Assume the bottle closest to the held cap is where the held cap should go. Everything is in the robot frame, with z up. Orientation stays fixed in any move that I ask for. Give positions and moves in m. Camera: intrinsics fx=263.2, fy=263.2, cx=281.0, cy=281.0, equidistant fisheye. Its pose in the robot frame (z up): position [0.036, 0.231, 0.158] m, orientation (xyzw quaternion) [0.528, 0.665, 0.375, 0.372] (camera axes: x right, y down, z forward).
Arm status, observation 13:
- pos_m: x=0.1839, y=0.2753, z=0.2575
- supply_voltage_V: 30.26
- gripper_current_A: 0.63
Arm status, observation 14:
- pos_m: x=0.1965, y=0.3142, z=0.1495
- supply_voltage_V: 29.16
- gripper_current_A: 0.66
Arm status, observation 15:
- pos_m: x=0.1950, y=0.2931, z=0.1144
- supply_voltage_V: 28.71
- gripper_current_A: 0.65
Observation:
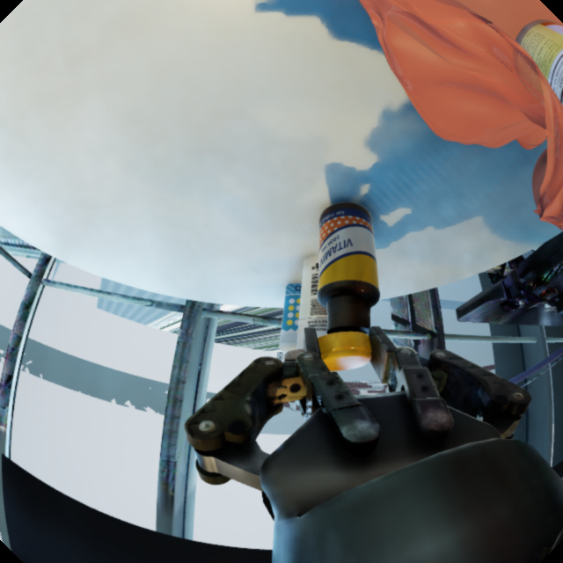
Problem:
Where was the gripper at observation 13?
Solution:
x=0.1839, y=0.2753, z=0.2575
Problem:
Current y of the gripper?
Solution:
0.2931
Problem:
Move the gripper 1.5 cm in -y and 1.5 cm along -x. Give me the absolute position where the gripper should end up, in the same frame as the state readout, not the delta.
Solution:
x=0.1800, y=0.2781, z=0.1144
